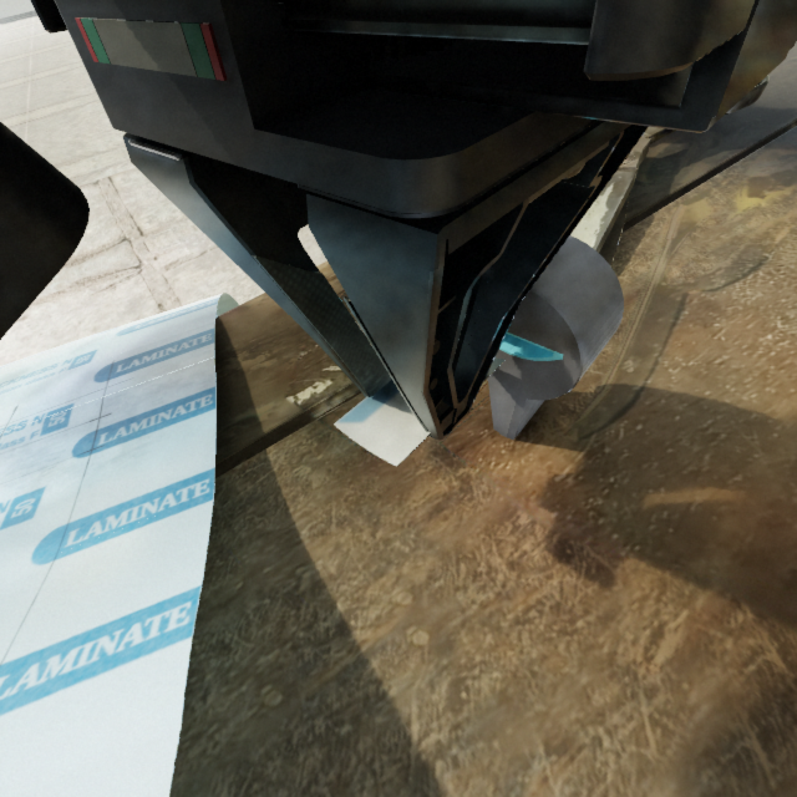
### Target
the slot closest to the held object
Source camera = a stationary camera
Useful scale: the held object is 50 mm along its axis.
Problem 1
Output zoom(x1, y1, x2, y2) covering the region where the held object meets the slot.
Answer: zoom(300, 220, 640, 560)
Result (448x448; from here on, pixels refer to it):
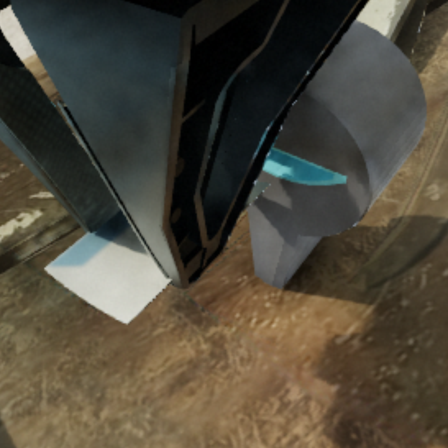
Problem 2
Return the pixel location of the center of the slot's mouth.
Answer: [276, 162]
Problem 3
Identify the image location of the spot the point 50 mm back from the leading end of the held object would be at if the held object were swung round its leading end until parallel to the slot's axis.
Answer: [89, 314]
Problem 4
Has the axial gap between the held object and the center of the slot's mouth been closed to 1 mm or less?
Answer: No
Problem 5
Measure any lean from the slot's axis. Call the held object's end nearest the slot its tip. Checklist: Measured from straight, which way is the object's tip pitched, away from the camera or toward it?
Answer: The tip is pitched 5° away from the camera.
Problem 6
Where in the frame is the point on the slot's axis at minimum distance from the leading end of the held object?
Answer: [265, 174]
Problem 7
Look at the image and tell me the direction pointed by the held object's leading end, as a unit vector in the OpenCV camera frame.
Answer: [0.65, -0.56, 0.51]
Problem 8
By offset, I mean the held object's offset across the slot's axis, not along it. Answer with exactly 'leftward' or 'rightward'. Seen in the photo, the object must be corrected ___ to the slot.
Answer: rightward
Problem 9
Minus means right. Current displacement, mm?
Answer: 7.2 mm
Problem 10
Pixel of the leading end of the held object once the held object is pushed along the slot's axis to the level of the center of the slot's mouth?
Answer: [239, 157]
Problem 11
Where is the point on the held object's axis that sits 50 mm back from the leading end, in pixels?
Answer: [84, 297]
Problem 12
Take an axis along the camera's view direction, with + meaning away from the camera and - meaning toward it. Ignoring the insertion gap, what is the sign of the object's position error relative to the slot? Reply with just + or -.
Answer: +
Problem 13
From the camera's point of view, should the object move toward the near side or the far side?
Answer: Toward the near side.
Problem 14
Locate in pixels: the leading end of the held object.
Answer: [228, 168]
